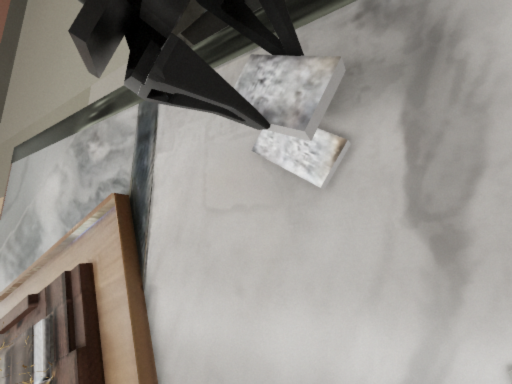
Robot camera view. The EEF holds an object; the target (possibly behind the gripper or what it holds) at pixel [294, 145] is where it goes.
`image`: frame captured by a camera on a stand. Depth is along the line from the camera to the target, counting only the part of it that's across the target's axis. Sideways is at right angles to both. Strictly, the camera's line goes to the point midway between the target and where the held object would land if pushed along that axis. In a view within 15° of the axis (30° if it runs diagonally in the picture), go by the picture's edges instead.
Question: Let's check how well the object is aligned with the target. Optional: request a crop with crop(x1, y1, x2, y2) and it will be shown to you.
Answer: crop(150, 0, 420, 270)
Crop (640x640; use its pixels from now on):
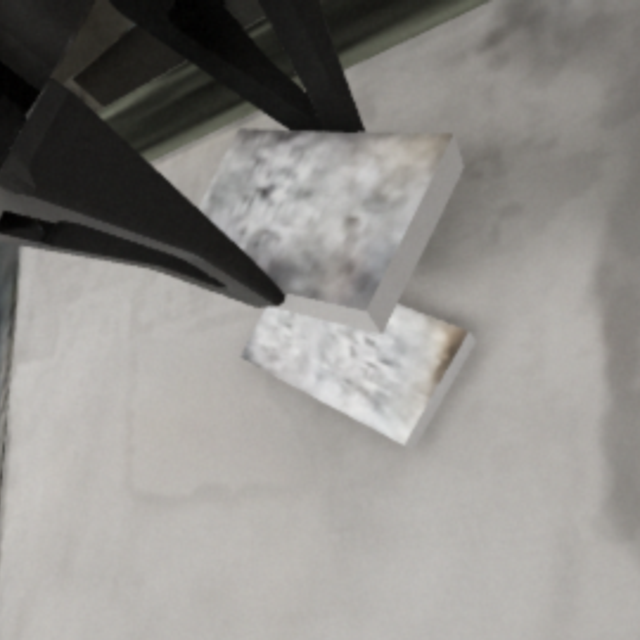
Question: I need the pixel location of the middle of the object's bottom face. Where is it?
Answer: (311, 233)
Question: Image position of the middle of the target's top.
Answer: (341, 345)
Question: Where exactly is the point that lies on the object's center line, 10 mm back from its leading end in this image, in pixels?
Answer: (297, 212)
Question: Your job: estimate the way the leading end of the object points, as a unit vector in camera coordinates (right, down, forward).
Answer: [0.50, 0.30, 0.81]
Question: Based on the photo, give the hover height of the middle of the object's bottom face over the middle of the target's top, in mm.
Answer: 47.5
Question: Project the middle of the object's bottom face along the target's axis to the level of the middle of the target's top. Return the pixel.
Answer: (371, 295)
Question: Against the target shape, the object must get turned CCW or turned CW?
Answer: CW
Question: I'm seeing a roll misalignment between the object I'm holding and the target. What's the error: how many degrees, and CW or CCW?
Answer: 8° CCW
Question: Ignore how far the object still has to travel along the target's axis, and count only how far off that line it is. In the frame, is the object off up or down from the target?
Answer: up
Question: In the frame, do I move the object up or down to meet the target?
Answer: down
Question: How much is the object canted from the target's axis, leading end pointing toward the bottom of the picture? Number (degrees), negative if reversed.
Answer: 7
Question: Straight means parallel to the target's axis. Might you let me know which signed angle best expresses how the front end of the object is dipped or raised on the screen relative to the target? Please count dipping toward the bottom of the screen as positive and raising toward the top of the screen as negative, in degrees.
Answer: +7°
